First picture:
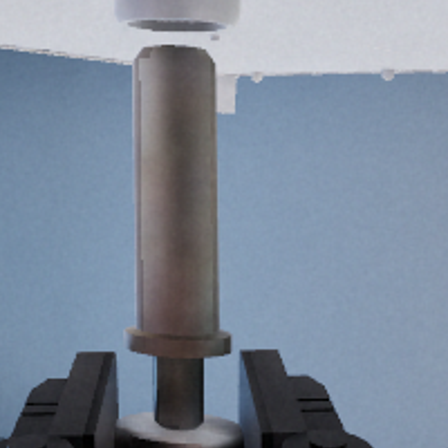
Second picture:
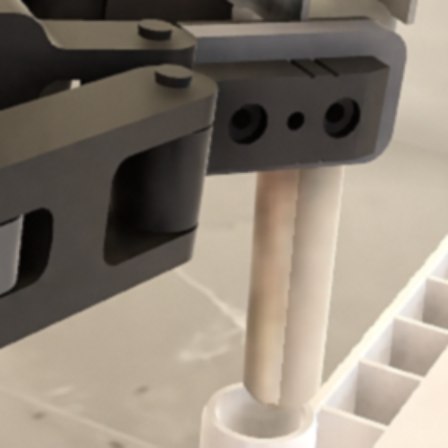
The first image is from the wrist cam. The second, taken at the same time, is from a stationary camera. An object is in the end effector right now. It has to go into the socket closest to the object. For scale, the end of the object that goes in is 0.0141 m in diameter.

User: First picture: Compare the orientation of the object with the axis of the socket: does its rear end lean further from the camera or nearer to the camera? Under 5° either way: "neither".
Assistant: neither
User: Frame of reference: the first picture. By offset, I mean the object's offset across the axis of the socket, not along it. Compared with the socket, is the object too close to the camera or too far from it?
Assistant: Too far
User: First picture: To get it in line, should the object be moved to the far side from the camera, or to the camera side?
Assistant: To the camera side, 3.2 mm.
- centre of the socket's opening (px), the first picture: [177, 26]
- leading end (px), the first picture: [174, 47]
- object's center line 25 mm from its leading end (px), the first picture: [171, 199]
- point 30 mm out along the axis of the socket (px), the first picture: [172, 212]
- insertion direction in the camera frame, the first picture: [0.03, -0.99, -0.15]
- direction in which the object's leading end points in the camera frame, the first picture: [0.02, -0.99, -0.15]
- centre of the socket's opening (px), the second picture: [260, 411]
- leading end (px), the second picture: [278, 394]
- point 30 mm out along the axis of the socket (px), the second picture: [273, 262]
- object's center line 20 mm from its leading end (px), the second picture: [288, 295]
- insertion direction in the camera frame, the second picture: [-0.06, 0.90, 0.43]
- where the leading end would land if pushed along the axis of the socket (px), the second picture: [277, 408]
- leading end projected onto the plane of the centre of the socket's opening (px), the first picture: [174, 28]
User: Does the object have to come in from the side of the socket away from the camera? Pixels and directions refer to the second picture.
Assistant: Yes
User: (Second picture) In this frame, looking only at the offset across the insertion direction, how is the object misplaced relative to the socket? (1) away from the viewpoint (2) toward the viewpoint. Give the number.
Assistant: 1
